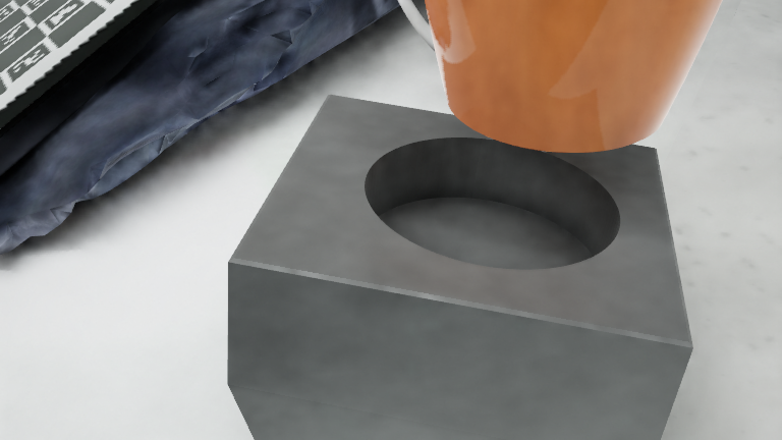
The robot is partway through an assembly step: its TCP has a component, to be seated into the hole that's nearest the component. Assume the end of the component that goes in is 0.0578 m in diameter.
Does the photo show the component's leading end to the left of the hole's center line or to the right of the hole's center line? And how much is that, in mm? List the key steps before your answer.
Leading end at (553, 105), hole at (491, 195)
Gap along the axis ≈ 19.7 mm
Pushed straight in, it lands at (537, 180)
Its miss has a component of 42.0 px to the right
Scale that way ≈ 4.27 px/mm
Offset = 42.0 / 4.27 = 9.8 mm
So: Right, 9.8 mm
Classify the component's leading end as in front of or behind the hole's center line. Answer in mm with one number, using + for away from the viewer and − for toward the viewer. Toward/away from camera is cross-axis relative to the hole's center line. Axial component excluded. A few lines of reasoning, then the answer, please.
Leading end at (553, 105), hole at (491, 195)
Gap along the axis ≈ 19.7 mm
Pushed straight in, it lands at (537, 180)
Its miss has a component of 23.5 px away from the viewer
Scale that way ≈ 2.01 px/mm
Offset = 23.5 / 2.01 = 11.7 mm
So: 11.7
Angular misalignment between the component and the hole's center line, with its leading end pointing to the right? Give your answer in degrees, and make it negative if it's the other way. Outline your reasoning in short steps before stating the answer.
Leading end at (553, 105)
20 mm back along its center line: (563, 21)
If it were straight, that would be at (571, 21)
The difference has a component of 8.0 px to the left
At about 4.65 px/mm, that's 8.0 / 4.65 = 1.7 mm
Its tail end leans asin(1.7 / 20) = 5° that way, so its leading end points to the right
So: 5
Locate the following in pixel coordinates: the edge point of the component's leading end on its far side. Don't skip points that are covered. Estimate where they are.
(559, 66)
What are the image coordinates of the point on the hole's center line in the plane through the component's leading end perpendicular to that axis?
(506, 118)
